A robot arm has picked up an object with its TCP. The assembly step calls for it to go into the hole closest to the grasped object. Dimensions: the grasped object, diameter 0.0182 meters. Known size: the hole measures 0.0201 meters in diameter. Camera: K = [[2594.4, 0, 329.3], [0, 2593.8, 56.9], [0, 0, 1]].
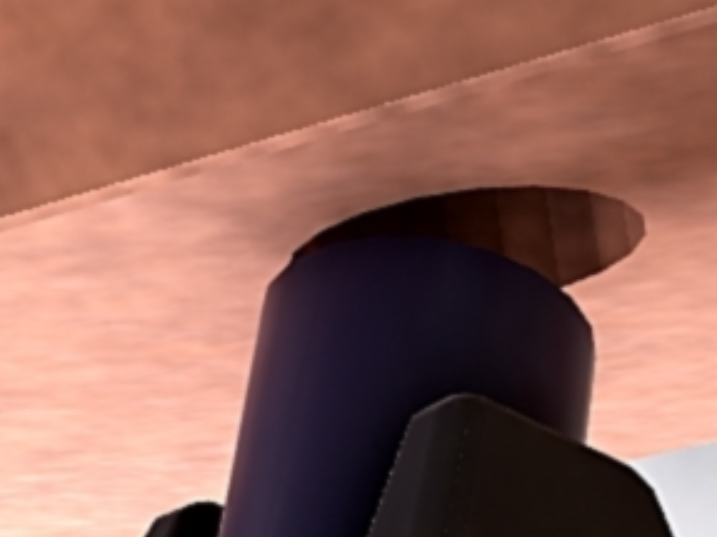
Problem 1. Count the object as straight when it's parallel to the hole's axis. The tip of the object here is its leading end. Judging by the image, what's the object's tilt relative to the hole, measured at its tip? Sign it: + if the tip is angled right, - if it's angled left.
13°

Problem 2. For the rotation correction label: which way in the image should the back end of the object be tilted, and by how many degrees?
Right, 13°

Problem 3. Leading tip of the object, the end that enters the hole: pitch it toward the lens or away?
Toward the lens

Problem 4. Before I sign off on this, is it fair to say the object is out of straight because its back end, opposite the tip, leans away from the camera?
No

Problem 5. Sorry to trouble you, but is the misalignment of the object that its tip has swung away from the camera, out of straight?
Yes

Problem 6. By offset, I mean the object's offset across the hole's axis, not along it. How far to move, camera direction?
2.4 mm away from the camera.

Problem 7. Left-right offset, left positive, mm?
2.8 mm

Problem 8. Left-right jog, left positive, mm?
-2.8 mm

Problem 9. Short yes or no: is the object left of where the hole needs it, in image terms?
Yes
